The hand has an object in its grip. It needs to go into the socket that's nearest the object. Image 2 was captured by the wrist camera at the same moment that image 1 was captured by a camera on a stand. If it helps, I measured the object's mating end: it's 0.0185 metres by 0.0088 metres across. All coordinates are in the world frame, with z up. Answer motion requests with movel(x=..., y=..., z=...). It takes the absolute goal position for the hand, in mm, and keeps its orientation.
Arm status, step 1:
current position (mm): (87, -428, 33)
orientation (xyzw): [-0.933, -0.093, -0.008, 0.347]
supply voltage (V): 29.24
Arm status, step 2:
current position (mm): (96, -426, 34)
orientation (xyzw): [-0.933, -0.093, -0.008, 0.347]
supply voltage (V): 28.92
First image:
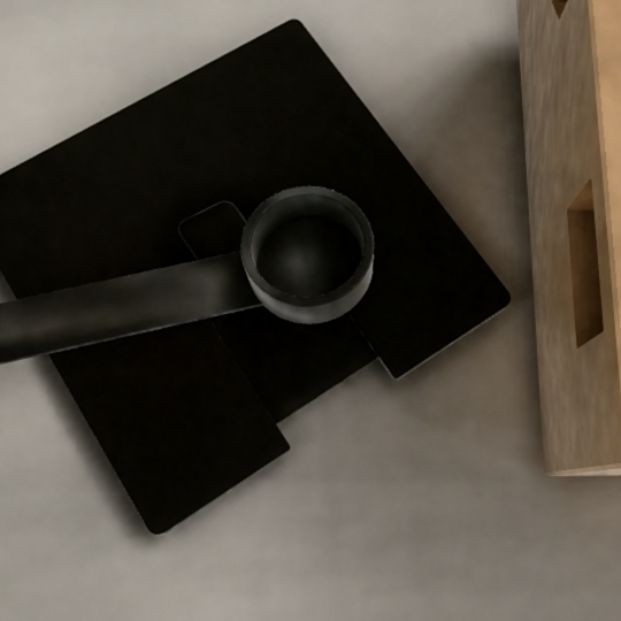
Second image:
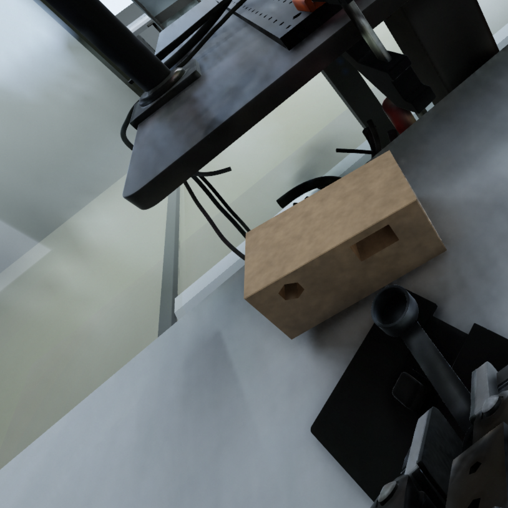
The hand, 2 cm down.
movel(x=96, y=-426, z=14)

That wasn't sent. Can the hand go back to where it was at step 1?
movel(x=87, y=-428, z=33)
